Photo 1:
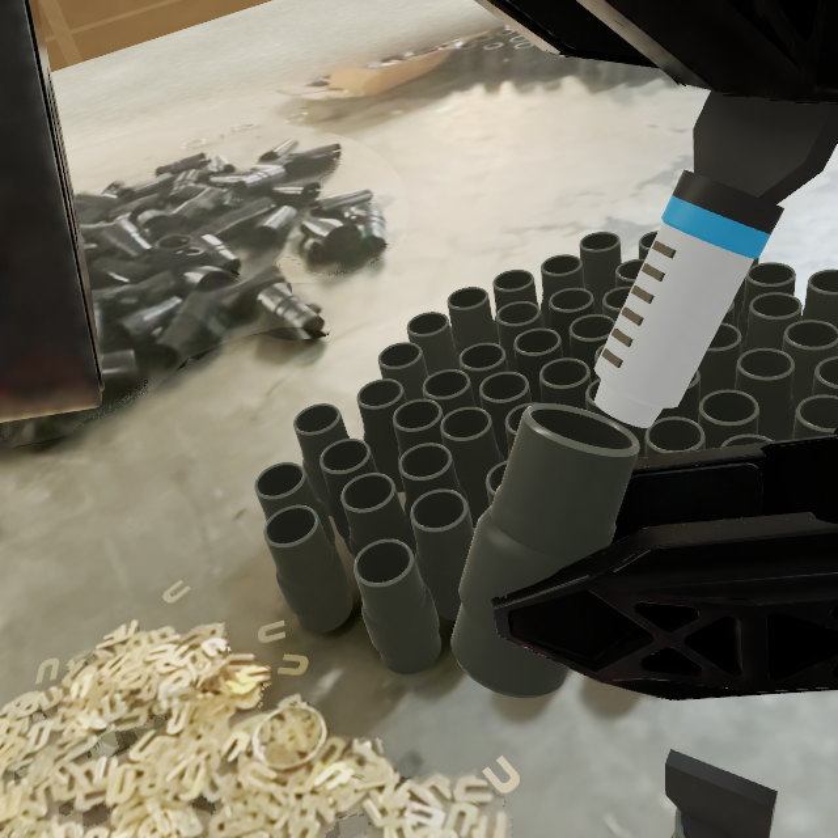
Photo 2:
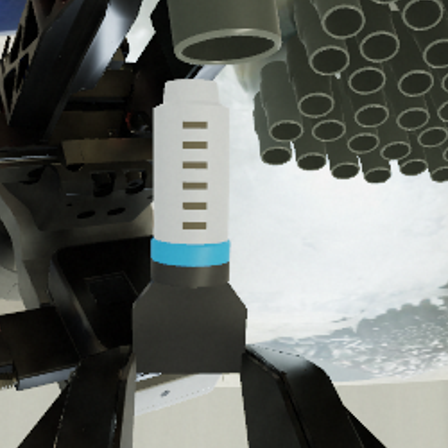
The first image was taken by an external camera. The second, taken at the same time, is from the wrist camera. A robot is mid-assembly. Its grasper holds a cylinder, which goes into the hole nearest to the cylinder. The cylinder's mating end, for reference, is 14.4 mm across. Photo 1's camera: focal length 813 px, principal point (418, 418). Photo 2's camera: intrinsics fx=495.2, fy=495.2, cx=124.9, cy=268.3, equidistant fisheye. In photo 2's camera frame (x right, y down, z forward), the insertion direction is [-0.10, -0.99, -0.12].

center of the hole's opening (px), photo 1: (582, 425)
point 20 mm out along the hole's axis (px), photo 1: (617, 315)
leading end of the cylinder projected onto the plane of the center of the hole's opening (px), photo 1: (612, 444)
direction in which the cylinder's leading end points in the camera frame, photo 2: [-0.01, -0.98, -0.22]
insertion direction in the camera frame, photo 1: [-0.22, 0.92, 0.33]
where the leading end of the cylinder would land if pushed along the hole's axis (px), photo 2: (187, 54)
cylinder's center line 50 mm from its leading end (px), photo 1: (774, 106)
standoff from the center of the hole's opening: 5.8 mm
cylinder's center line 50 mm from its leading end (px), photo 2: (188, 334)
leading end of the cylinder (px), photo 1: (622, 412)
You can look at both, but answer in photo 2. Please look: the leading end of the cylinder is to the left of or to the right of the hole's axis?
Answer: left
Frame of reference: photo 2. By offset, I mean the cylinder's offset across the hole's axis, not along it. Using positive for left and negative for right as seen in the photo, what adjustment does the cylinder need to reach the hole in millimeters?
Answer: -7.9 mm
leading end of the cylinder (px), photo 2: (191, 83)
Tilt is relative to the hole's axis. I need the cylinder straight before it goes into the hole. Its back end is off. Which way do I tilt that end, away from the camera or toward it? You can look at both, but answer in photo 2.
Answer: Toward the camera.
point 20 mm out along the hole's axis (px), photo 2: (240, 152)
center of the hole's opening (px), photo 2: (228, 51)
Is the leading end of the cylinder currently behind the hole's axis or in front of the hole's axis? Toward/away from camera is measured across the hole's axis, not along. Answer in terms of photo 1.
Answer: in front
